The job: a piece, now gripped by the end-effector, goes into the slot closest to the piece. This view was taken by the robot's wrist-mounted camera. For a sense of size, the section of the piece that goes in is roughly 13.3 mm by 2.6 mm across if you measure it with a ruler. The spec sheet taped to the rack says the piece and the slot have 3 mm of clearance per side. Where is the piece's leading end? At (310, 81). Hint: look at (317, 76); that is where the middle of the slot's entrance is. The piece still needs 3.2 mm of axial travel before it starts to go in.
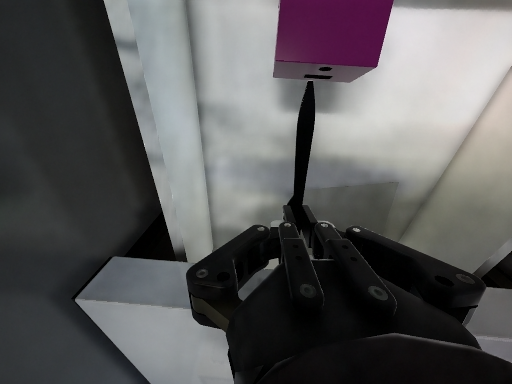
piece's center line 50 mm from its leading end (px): (303, 151)
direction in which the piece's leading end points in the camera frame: [0.01, -0.94, -0.34]
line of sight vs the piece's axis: 78°
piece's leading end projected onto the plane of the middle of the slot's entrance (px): (311, 76)
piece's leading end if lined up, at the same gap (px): (316, 81)

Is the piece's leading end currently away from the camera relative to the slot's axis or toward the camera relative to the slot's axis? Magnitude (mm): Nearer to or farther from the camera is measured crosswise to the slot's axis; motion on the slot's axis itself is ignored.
Can't tell exactly from this view: somewhere between 8.0 mm toward and 2.0 mm away. A closer look or another angle would help.

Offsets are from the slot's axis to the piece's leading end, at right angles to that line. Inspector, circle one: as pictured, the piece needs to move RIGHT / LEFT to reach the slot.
Right

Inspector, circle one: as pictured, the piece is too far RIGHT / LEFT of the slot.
Left

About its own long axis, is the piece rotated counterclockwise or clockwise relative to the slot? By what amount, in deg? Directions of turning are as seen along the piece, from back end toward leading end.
clockwise, 2°

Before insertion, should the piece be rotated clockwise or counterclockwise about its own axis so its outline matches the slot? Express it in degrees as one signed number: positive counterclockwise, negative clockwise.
2

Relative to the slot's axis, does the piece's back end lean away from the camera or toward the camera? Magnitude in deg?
away, 2°

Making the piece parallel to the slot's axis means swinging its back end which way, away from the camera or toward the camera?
toward

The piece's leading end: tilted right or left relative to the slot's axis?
left

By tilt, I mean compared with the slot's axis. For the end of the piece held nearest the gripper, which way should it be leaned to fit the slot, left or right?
left
